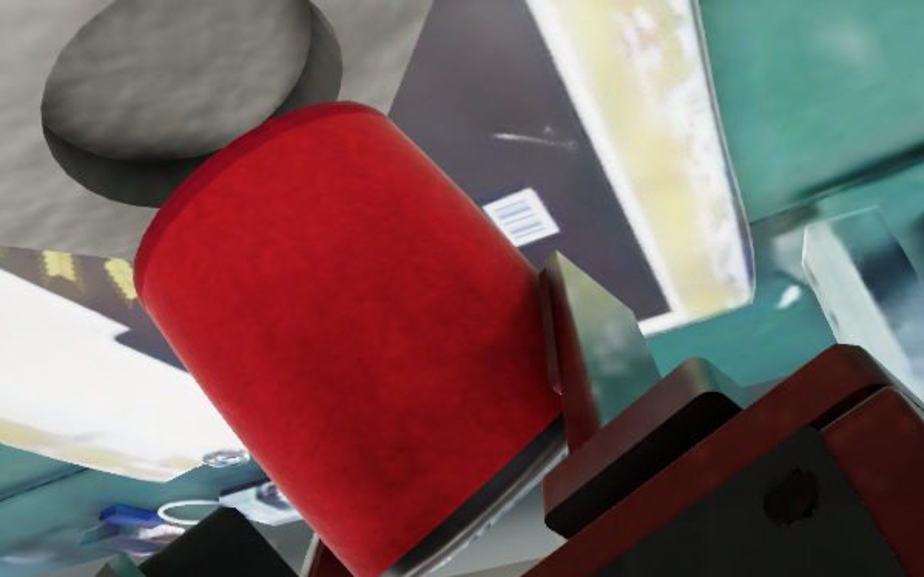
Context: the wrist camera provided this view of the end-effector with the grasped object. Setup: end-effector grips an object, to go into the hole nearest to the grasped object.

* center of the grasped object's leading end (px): (276, 215)
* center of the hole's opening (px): (211, 108)
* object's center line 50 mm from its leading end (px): (403, 364)
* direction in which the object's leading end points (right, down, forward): [-0.66, -0.73, 0.15]
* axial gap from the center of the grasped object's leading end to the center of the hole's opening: 38.8 mm
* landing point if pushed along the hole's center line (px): (208, 107)
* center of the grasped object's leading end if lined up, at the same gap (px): (278, 215)
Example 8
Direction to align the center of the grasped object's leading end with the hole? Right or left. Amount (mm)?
right, 0.5 mm
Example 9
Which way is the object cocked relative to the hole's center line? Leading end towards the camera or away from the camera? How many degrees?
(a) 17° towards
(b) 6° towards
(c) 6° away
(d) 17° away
b
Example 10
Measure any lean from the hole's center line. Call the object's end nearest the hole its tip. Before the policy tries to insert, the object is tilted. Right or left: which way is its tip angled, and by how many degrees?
Left, 8 degrees
